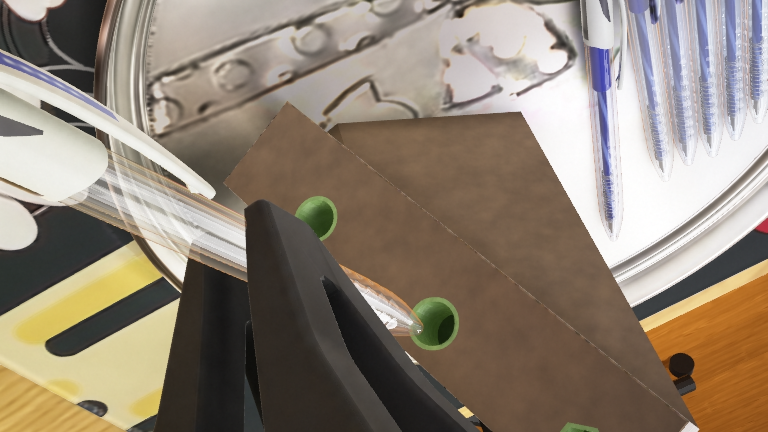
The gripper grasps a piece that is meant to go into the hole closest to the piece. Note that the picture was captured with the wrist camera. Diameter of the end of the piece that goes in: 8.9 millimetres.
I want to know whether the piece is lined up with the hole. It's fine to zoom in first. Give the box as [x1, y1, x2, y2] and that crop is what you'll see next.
[360, 270, 510, 420]
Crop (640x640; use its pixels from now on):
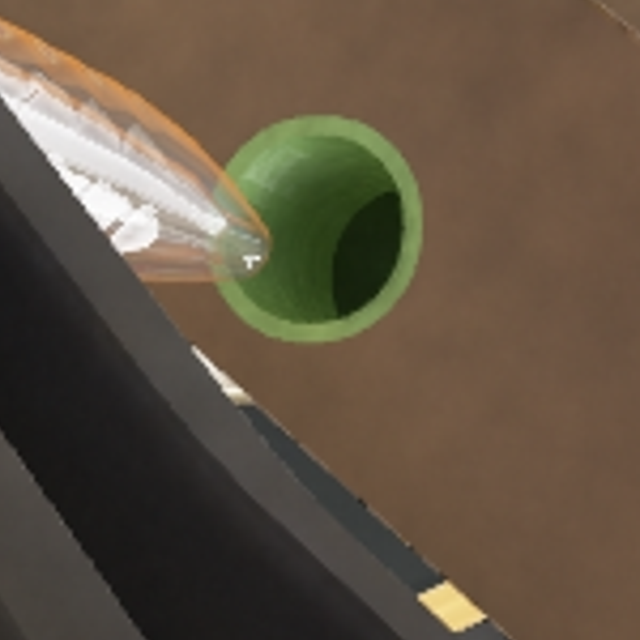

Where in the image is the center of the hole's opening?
(313, 228)

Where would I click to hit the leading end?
(240, 246)

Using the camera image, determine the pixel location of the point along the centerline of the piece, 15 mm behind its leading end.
(110, 186)

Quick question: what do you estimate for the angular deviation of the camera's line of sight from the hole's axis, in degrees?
22°

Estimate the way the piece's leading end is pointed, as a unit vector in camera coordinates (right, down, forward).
[0.44, 0.30, 0.84]

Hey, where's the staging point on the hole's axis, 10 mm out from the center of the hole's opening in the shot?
(246, 198)

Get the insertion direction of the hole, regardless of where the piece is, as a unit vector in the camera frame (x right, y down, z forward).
[0.39, 0.27, 0.88]

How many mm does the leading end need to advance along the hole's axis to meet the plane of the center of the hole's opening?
6.8 mm

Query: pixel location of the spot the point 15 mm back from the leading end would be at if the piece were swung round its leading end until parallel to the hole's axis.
(128, 199)

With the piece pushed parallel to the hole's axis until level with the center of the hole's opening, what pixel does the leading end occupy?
(285, 265)

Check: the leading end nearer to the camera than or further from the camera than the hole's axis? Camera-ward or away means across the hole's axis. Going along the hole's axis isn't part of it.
Further

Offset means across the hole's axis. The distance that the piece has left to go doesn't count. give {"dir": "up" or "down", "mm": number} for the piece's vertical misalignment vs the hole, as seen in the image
{"dir": "down", "mm": 2.4}

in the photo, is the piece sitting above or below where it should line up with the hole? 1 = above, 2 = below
2

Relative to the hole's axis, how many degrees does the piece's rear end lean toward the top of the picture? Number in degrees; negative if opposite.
1

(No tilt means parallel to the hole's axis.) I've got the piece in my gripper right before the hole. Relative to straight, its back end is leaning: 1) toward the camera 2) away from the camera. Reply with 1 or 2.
2
